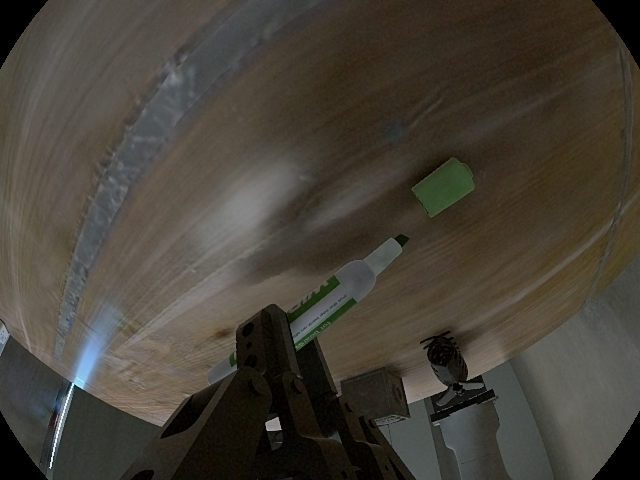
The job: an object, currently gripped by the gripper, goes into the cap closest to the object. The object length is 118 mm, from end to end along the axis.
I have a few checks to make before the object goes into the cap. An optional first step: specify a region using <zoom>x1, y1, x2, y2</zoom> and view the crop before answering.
<zoom>340, 160, 470, 290</zoom>
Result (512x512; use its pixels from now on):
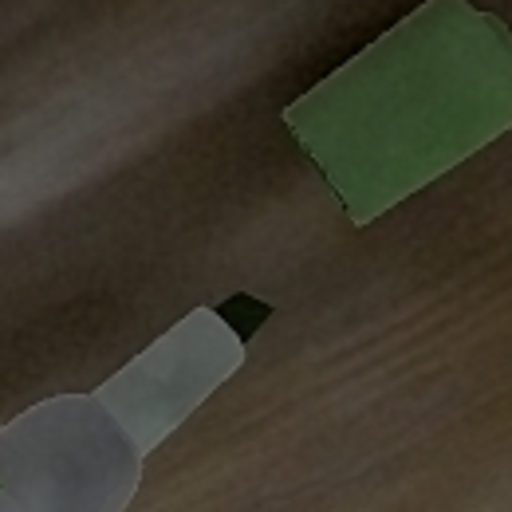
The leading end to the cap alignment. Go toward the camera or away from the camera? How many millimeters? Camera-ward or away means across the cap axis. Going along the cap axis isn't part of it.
Can't tell exactly from this view: somewhere between 10.0 mm toward and 19.0 mm away. I'd look again from closer, or from another side.
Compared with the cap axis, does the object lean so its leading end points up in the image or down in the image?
up
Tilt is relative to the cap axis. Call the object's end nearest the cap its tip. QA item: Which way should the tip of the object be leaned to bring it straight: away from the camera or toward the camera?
The tip should be leaned 20° toward the camera.
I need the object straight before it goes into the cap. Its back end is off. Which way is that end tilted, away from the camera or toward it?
Toward the camera.
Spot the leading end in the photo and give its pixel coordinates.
(269, 299)
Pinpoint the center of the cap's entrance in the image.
(320, 169)
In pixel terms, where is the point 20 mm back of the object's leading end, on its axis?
(139, 414)
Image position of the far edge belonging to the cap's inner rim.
(319, 173)
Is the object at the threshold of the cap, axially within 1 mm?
no
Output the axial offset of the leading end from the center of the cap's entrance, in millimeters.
13.2
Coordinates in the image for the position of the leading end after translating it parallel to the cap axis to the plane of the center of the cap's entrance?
(363, 234)
